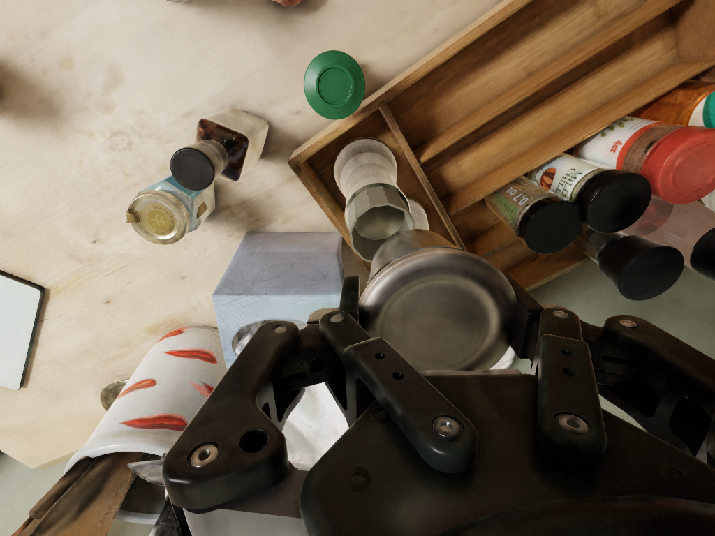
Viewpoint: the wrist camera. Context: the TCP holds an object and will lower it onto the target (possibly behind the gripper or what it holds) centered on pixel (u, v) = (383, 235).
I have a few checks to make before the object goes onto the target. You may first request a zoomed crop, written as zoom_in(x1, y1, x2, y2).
zoom_in(270, 150, 540, 420)
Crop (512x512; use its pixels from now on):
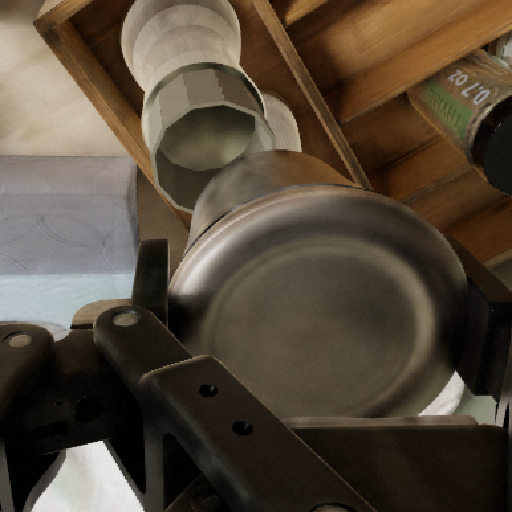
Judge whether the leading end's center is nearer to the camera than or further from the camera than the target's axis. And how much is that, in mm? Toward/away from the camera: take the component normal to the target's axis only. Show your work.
Leading end at [273, 228], target at [214, 162]
Gap along the axis ≈ 35.2 mm
Pushed straight on, it lands at [253, 177]
Its miss has a component of 26.8 px further from the camera
Scale that way ≈ 2.66 px/mm
Offset = 26.8 / 2.66 = 10.1 mm
Answer: Further, 10.1 mm
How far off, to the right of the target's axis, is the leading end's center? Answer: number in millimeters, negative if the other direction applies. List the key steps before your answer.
Leading end at [273, 228], target at [214, 162]
Gap along the axis ≈ 35.2 mm
Pushed straight on, it lands at [253, 177]
Its miss has a component of 32.8 px to the right
Scale that way ≈ 2.99 px/mm
Offset = 32.8 / 2.99 = 11.0 mm
Answer: 11.0
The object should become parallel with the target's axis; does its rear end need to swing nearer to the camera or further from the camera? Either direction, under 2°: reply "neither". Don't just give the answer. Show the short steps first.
Leading end at [273, 228]
50 mm back along its center line: [307, 312]
If it were straight, that would be at [315, 337]
The difference has a component of 24.7 px nearer to the camera
At about 3.43 px/mm, that's 24.7 / 3.43 = 7.2 mm
Its rear end leans asin(7.2 / 50) = 8° that way, so its leading end points further from the camera
Answer: Further
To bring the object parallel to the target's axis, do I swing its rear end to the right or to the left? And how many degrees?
0°
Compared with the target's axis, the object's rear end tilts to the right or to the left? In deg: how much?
0°
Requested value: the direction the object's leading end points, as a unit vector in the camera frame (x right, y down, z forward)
[0.00, -0.37, 0.93]
